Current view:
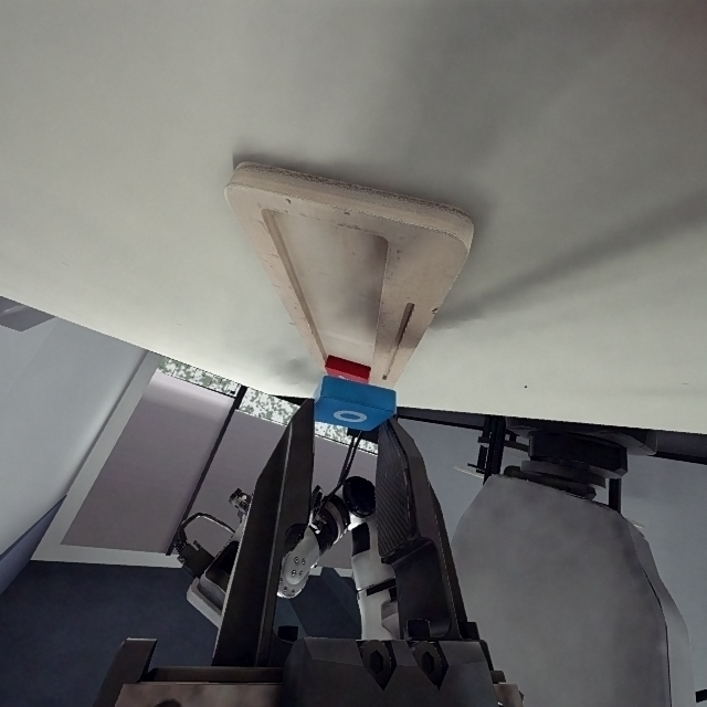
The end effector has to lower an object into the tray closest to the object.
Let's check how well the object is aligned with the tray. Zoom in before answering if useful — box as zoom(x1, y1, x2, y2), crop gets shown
zoom(140, 100, 540, 500)
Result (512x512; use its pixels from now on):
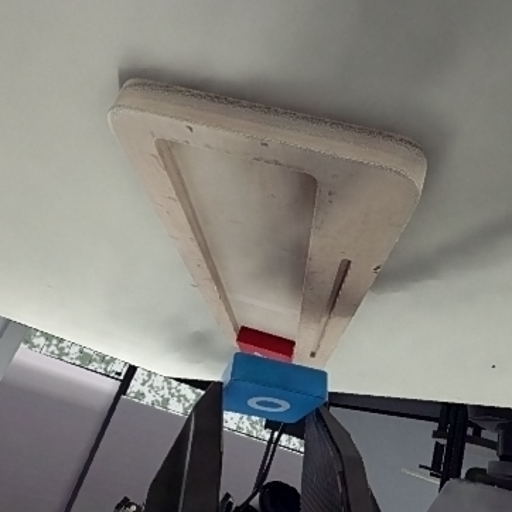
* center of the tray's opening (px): (255, 293)
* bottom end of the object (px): (269, 378)
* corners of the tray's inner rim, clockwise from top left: (148, 135), (319, 176), (294, 350), (234, 332)
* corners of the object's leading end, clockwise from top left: (235, 349), (331, 371), (294, 400), (215, 384)
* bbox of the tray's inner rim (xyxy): [148, 135, 319, 350]
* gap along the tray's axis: 2.80 cm
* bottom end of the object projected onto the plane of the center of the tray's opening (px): (291, 308)
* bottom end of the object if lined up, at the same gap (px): (230, 364)
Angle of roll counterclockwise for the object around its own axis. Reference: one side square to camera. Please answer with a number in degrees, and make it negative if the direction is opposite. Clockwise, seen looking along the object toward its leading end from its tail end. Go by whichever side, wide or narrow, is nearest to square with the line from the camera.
-16
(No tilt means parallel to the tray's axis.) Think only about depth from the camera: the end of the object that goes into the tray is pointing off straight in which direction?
Away from the camera
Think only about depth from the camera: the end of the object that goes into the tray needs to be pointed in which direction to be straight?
Toward the camera
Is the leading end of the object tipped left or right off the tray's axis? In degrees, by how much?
left, 10°
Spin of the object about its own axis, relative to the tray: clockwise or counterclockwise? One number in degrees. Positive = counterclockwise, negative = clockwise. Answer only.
-18
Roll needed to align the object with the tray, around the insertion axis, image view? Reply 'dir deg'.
ccw 18
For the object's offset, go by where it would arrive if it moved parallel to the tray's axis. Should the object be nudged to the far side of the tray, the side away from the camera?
No
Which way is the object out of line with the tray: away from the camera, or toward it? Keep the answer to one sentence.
It is out of line away from the camera.
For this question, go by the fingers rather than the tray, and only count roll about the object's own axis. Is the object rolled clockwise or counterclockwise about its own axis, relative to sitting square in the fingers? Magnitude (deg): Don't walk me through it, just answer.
0°
